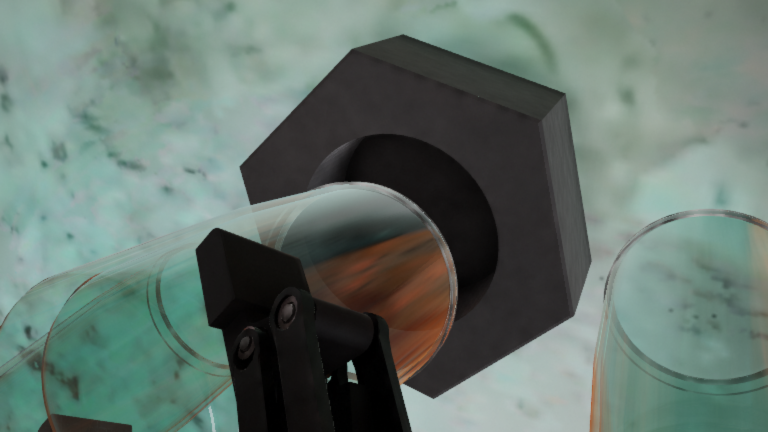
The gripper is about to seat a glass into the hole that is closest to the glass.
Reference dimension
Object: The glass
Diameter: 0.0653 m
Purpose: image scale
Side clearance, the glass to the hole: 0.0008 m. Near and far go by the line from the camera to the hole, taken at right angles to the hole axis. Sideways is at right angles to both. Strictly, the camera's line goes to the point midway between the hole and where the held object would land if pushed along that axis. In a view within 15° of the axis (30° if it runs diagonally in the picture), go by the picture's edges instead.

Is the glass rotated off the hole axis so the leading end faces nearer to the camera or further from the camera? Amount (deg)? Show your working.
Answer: Leading end at [360, 282]
50 mm back along its center line: [277, 326]
If it were straight, that would be at [279, 364]
The difference has a component of 21.3 px nearer to the camera
At about 2.94 px/mm, that's 21.3 / 2.94 = 7.2 mm
Its tail end leans asin(7.2 / 50) = 8° that way, so its leading end points further from the camera
So: 8 degrees further

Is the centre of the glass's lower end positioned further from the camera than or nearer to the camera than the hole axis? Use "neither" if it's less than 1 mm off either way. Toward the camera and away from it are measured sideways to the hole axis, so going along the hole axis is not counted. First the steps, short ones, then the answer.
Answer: Leading end at [360, 282], hole at [394, 236]
Gap along the axis ≈ 9.8 mm
Pushed straight in, it lands at [373, 270]
Its miss has a component of 39.2 px further from the camera
Scale that way ≈ 2.61 px/mm
Offset = 39.2 / 2.61 = 15.0 mm
So: Further

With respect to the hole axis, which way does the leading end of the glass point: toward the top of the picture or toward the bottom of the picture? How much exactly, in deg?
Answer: 8 degrees down
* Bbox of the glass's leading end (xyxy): [273, 181, 458, 380]
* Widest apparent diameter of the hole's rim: 210 px
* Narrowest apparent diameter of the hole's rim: 181 px
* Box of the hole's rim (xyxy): [302, 134, 498, 330]
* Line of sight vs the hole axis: 31 degrees
